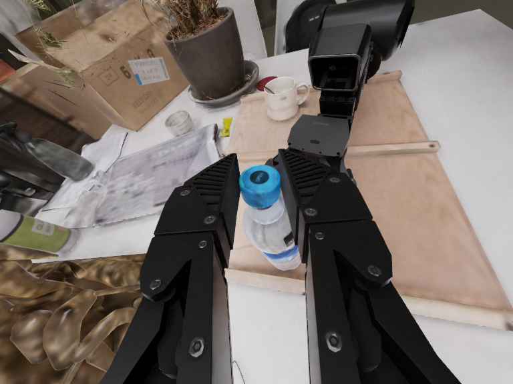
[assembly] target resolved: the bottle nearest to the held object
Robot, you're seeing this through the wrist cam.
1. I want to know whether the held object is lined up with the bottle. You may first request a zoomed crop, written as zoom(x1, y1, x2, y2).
zoom(220, 150, 320, 250)
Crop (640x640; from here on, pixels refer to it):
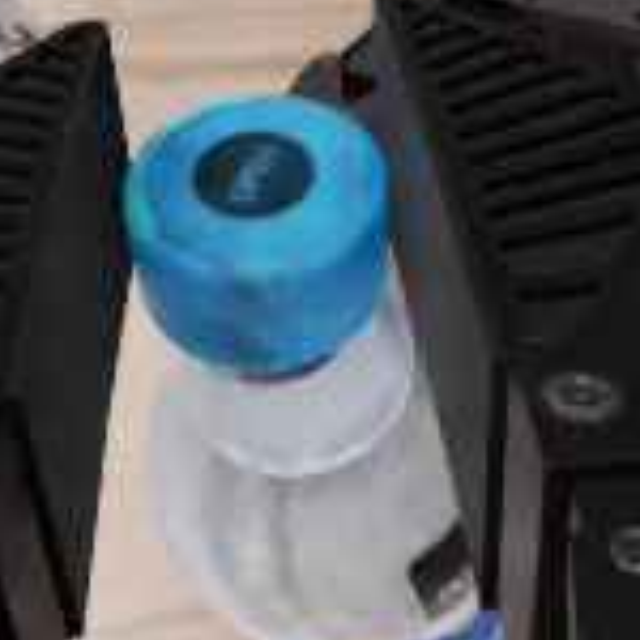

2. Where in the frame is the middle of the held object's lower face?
(263, 270)

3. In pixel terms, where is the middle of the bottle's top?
(272, 309)

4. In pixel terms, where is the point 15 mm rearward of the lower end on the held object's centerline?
(254, 186)

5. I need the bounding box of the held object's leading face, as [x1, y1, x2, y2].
[140, 183, 387, 372]

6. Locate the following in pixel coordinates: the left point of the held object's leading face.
(143, 305)

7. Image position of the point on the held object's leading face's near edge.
(306, 365)

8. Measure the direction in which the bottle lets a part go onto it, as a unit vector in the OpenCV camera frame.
[0.23, 0.51, 0.83]

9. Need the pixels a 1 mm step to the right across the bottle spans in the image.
7.7

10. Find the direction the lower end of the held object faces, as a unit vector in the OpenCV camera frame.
[0.09, 0.65, 0.76]

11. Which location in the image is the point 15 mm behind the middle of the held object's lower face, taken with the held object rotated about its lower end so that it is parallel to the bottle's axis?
(235, 203)

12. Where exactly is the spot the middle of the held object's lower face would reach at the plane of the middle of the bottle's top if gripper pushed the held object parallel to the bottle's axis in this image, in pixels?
(277, 303)

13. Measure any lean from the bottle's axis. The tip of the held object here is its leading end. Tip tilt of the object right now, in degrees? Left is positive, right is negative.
+11°

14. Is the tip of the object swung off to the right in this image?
No.

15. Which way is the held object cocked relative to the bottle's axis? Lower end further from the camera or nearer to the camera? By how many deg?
Nearer, 6°

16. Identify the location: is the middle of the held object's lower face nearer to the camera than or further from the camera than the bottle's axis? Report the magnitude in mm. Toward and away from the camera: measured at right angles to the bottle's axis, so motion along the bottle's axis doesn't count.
Further, 1 mm
